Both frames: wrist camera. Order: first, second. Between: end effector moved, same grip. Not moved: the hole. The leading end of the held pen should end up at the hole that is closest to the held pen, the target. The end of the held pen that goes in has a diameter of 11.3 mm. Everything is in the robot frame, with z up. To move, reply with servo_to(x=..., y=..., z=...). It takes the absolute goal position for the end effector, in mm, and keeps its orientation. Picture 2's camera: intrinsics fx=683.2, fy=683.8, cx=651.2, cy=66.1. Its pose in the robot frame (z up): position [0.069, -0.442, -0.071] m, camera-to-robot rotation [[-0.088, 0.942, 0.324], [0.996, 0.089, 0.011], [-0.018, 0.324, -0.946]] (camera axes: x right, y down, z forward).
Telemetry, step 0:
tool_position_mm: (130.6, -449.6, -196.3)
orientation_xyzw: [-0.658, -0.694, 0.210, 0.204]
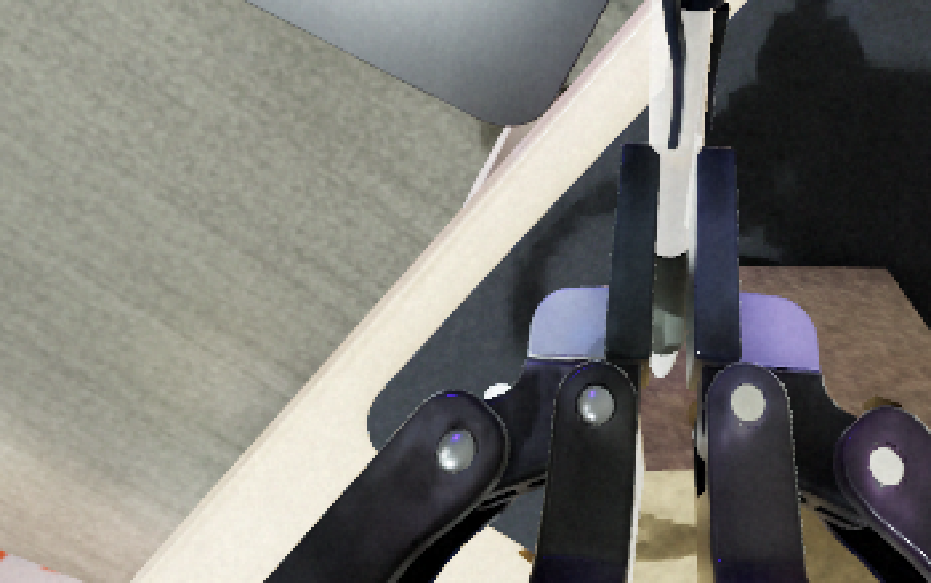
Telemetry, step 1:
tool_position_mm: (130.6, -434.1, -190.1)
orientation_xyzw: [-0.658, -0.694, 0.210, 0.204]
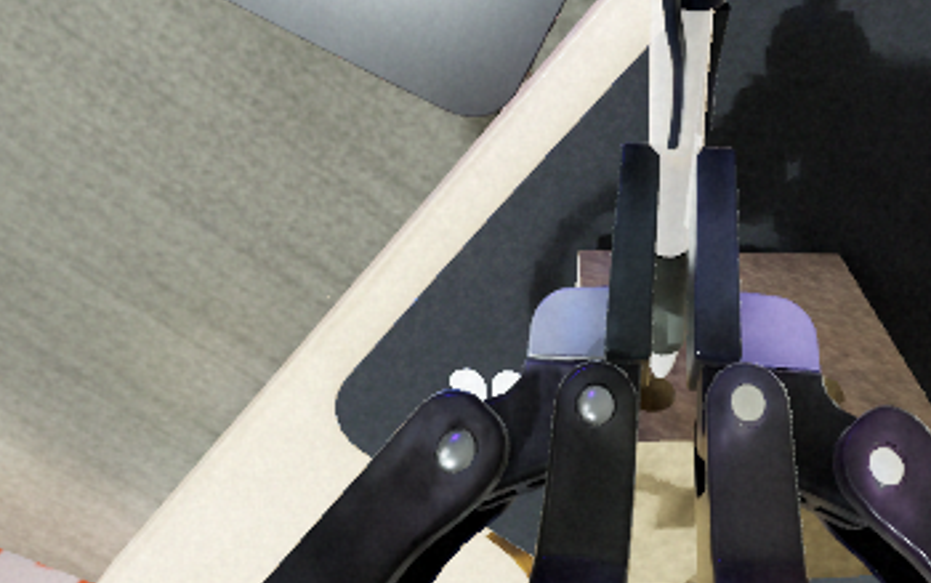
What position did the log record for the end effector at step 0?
(130.6, -449.6, -196.3)

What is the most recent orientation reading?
[-0.658, -0.694, 0.210, 0.204]

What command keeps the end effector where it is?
servo_to(x=130.6, y=-434.1, z=-190.1)
